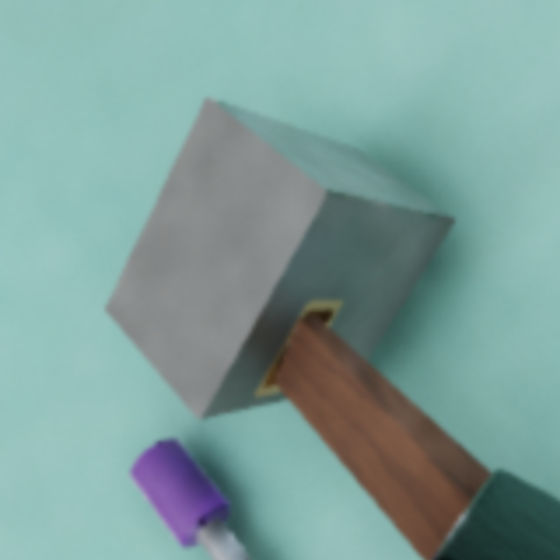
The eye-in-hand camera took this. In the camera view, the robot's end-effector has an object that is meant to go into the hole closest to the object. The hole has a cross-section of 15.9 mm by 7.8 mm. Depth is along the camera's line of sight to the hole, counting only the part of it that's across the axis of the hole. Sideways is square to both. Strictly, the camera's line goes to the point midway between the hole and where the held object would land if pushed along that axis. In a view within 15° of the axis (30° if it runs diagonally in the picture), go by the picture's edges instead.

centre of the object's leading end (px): x=292, y=347
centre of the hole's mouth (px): x=299, y=348
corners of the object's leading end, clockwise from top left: x=297, y=316, x=314, y=311, x=288, y=376, x=271, y=383
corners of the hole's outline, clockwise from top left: x=307, y=310, x=335, y=309, x=292, y=382, x=261, y=387
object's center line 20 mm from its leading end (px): x=377, y=434
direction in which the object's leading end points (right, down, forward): [-0.69, -0.57, 0.45]
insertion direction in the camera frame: [-0.70, -0.57, 0.43]
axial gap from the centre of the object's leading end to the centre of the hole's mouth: 1.8 mm
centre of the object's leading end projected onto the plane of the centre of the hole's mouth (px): x=285, y=340
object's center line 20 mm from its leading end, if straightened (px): x=379, y=433
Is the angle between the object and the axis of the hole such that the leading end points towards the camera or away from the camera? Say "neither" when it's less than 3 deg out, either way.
neither
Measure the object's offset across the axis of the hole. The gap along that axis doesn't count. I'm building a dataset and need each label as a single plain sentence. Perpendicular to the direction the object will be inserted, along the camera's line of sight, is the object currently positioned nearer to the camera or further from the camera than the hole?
It is positioned nearer to the camera.
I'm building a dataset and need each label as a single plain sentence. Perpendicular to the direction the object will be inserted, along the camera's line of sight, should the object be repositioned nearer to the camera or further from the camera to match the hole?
It should be repositioned further from the camera.
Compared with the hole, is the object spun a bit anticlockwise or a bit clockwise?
anticlockwise
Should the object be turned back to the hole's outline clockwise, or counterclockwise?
clockwise
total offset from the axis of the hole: 5.2 mm
